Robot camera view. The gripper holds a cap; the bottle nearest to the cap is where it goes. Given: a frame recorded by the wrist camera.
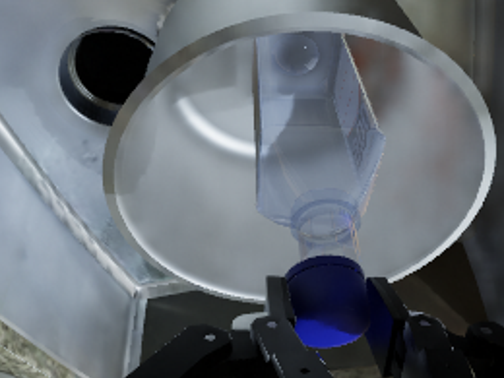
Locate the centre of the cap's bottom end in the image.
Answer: (323, 281)

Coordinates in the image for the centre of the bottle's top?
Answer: (331, 261)

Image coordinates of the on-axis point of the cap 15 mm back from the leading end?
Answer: (328, 314)

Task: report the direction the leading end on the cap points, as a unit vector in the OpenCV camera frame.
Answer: [-0.02, -0.76, 0.65]

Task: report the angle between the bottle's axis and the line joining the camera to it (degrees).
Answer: 55

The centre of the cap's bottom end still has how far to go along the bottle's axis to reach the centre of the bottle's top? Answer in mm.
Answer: 14.4 mm

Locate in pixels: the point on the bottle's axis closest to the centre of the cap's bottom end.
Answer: (336, 290)

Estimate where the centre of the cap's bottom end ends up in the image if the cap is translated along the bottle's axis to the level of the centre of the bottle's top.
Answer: (319, 251)

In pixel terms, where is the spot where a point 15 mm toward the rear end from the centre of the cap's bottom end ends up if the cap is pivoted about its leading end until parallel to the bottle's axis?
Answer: (328, 315)

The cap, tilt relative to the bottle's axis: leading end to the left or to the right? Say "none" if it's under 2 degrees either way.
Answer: none

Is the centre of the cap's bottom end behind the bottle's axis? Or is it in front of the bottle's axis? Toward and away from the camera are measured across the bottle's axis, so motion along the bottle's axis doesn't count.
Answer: in front

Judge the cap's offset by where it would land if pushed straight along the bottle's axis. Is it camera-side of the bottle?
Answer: Yes.

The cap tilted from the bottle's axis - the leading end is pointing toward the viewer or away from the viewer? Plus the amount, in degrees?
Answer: 4 degrees away
